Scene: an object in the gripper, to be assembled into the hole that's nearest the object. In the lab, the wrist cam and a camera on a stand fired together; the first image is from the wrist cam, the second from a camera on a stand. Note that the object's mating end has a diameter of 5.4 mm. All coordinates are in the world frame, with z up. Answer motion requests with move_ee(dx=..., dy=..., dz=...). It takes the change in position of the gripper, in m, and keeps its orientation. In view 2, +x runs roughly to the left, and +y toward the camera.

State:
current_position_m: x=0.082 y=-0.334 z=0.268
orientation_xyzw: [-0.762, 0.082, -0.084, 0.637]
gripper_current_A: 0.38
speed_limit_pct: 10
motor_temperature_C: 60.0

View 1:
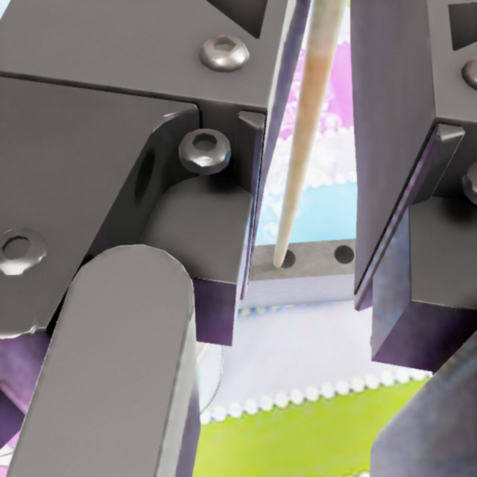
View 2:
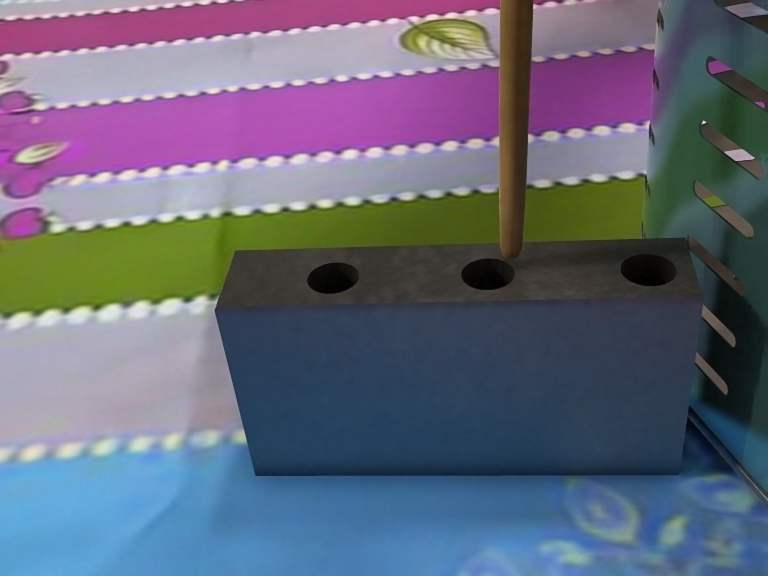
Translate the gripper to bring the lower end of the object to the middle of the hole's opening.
move_ee(dx=0.005, dy=0.003, dz=-0.002)
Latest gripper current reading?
0.38 A
